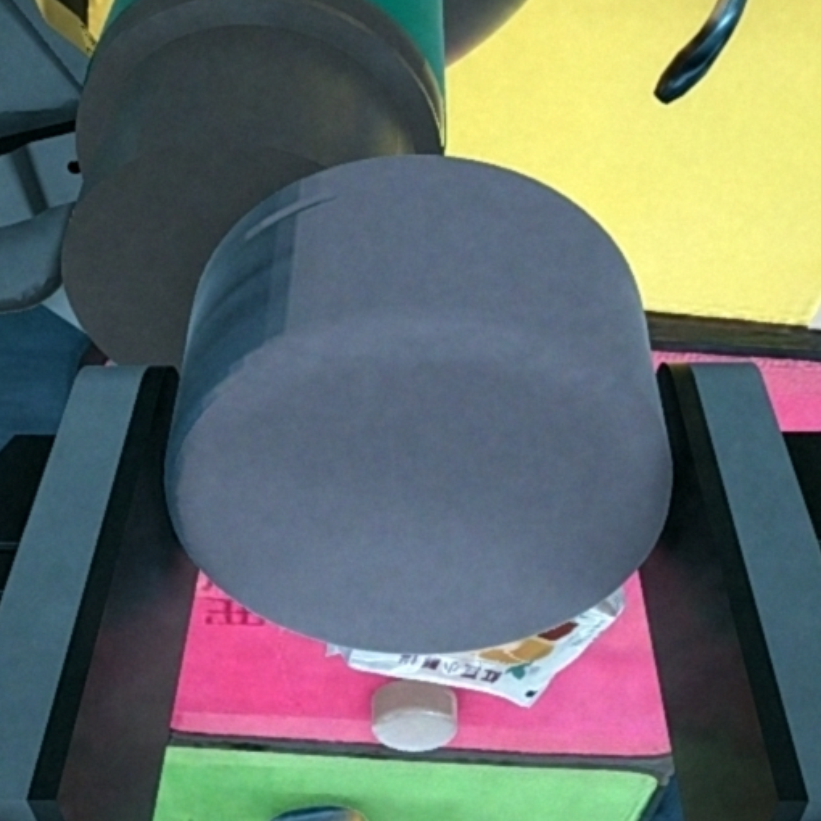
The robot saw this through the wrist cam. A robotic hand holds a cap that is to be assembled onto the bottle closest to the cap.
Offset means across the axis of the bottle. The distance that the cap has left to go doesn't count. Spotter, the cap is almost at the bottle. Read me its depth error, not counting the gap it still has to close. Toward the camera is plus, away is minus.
-1 mm
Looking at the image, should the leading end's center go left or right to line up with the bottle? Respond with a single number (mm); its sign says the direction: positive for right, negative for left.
-16
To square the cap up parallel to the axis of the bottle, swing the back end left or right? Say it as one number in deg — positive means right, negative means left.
1
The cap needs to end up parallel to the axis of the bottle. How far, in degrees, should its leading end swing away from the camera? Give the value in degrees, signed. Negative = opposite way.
-1
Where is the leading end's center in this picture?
x=416, y=341
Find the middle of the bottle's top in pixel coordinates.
x=238, y=292
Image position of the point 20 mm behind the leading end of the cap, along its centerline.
x=417, y=517
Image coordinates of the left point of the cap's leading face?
x=192, y=324
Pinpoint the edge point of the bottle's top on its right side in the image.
x=415, y=304
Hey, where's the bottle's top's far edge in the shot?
x=239, y=413
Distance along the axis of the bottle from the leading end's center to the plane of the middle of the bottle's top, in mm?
4 mm
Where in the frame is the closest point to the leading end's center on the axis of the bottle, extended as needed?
x=234, y=322
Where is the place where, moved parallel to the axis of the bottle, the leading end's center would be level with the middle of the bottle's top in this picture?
x=416, y=311
